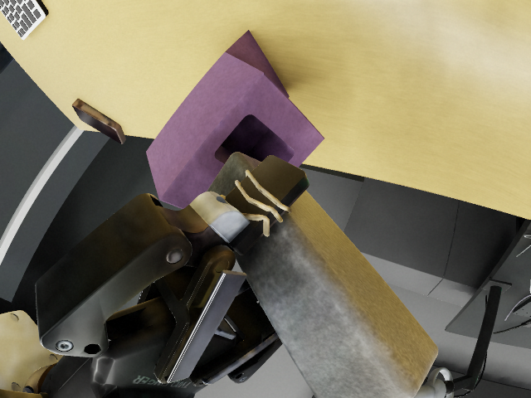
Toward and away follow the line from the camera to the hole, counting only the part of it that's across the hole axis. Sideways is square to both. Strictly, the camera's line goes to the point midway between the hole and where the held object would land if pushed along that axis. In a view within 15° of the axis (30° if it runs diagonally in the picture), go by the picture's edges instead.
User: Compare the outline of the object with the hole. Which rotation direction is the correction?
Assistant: Clockwise

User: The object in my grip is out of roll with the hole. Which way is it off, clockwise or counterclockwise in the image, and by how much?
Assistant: Counterclockwise, by 8°.

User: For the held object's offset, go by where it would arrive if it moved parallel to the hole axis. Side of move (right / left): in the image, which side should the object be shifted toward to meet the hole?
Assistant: Right
